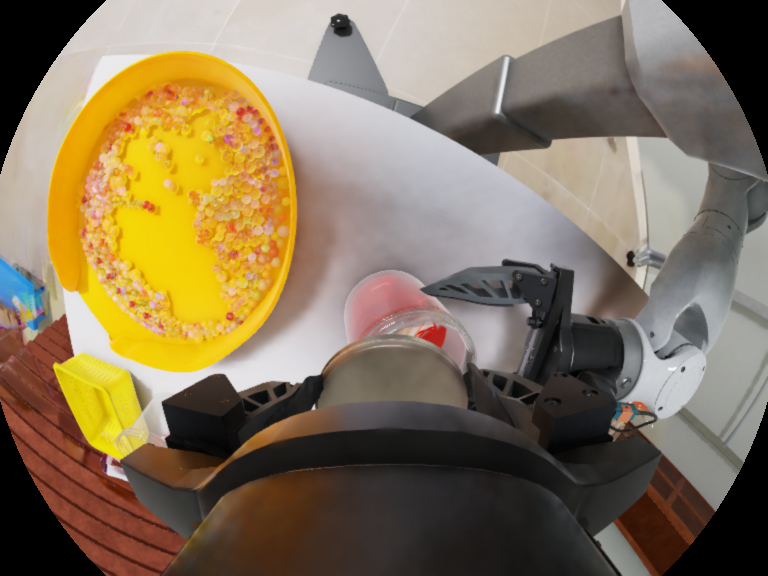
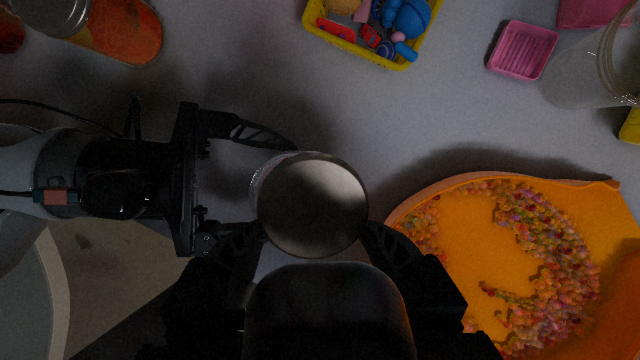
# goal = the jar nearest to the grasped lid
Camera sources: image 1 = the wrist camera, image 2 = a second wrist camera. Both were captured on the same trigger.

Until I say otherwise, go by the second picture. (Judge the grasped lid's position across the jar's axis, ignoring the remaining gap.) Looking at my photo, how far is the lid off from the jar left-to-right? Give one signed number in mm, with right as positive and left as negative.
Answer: +23 mm
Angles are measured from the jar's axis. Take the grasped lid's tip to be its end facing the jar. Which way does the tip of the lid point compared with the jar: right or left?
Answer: Left
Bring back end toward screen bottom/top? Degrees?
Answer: Toward screen top, 9°
